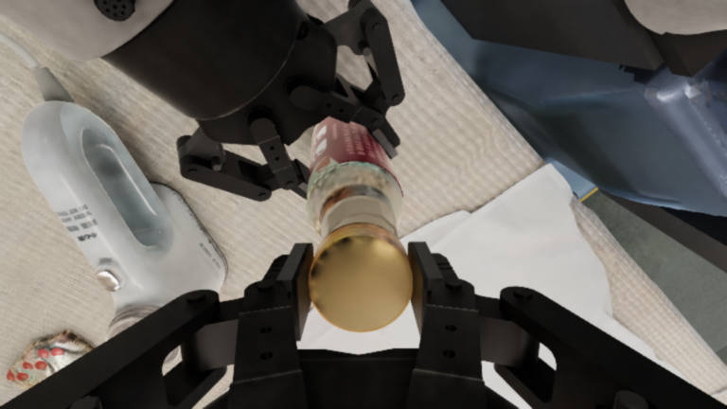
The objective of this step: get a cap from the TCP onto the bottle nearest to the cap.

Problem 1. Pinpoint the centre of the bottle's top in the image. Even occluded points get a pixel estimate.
[361, 245]

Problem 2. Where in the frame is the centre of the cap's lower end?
[361, 267]

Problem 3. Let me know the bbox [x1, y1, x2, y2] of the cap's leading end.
[313, 221, 408, 311]

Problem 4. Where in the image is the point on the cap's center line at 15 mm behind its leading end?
[360, 282]

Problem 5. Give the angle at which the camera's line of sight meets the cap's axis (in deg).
22°

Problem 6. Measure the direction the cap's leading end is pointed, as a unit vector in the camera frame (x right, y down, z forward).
[0.00, -0.22, 0.98]

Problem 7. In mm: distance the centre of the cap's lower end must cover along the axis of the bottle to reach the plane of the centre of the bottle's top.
14.6 mm

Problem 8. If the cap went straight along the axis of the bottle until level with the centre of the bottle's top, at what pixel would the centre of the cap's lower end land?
[358, 248]

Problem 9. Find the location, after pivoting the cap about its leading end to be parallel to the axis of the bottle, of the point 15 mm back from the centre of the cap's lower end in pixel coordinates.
[364, 290]

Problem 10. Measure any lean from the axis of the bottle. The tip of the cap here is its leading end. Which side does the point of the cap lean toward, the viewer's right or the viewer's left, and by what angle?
The viewer's right, 4°

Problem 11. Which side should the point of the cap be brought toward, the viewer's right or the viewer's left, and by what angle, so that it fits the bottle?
The viewer's left, 4°

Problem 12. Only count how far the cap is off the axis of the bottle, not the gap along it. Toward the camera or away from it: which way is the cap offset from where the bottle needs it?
Away

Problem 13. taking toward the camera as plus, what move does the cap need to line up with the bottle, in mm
+1.7 mm

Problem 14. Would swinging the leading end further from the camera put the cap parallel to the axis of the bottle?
No

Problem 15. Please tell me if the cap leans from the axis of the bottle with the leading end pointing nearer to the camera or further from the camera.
Further

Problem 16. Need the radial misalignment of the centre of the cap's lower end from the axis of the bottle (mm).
2.7 mm
